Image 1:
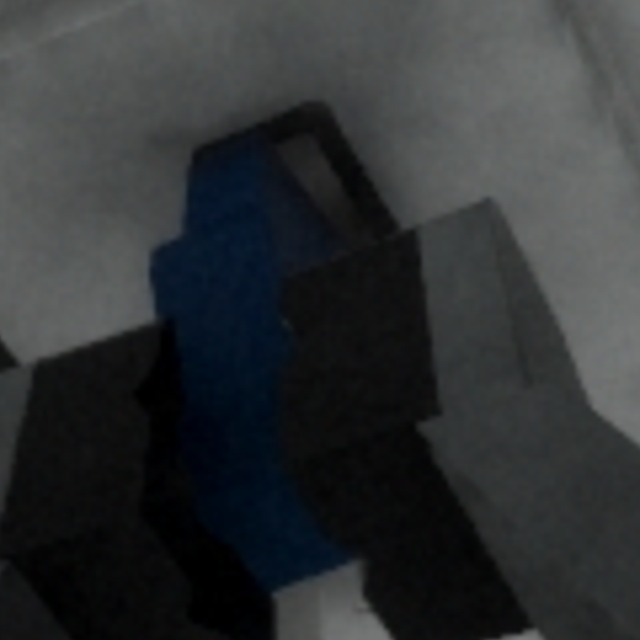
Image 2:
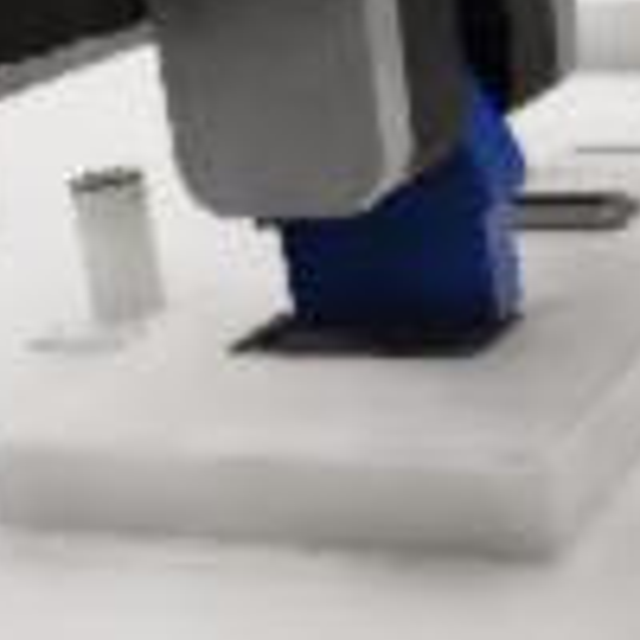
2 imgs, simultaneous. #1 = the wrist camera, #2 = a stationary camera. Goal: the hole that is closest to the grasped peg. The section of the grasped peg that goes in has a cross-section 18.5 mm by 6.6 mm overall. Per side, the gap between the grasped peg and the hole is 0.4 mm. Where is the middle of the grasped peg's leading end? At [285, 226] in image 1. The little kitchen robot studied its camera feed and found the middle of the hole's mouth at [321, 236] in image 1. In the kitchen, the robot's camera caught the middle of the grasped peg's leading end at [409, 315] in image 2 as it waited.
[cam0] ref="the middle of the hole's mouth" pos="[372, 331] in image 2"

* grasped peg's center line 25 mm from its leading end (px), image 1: [287, 507]
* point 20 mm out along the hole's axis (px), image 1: [323, 443]
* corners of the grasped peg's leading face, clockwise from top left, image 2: [296, 334], [327, 308], [523, 297], [498, 324]
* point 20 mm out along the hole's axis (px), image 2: [340, 99]
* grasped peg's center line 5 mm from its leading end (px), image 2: [399, 259]
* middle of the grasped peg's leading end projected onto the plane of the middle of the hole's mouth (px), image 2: [410, 324]
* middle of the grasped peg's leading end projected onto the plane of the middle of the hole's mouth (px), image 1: [285, 219]

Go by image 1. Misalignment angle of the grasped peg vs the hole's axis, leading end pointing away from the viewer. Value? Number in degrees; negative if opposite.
-1

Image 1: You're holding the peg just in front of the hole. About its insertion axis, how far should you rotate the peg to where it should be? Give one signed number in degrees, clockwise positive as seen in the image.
+4°

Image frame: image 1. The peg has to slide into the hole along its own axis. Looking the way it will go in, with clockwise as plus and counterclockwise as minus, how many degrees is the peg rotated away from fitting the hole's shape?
-4°

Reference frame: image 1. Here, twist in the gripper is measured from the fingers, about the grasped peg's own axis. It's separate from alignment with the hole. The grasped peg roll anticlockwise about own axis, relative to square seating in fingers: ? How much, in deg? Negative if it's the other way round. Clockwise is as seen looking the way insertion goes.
5

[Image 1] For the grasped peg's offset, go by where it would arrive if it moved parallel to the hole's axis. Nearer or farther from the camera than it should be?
nearer

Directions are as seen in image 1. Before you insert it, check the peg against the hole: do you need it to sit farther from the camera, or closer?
Farther
